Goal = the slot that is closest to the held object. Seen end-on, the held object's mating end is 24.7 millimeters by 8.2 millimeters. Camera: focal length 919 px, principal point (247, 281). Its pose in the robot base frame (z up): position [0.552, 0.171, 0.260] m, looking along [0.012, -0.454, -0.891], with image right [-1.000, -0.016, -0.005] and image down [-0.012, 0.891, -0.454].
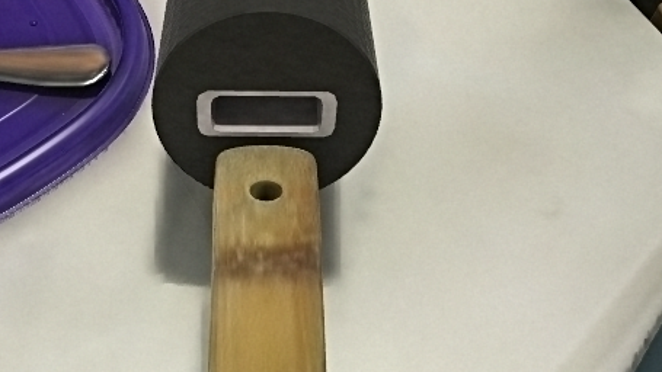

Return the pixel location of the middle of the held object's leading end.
(265, 155)

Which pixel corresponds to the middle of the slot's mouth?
(266, 114)

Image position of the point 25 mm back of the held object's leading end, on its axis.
(265, 219)

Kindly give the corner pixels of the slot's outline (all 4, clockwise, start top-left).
(210, 95), (323, 96), (320, 132), (211, 131)

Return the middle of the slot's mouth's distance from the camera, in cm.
23.0 cm

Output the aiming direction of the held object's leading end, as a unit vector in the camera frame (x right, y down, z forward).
[0.01, -0.70, 0.71]

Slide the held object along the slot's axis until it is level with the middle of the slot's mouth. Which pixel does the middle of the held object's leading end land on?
(265, 147)

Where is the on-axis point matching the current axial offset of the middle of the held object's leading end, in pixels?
(266, 122)

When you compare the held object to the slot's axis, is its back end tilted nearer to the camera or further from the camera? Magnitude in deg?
1 degree nearer

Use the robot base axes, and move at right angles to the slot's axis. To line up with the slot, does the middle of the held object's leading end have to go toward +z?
Yes

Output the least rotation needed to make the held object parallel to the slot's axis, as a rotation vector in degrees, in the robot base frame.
[-1, 0, 0]

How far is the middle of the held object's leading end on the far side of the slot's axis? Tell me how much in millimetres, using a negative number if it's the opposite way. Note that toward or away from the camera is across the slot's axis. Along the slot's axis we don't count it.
10.0

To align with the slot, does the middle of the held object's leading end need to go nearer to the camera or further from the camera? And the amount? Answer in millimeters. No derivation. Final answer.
10.0 mm nearer

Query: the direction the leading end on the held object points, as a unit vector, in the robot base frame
[0.01, -0.95, -0.32]
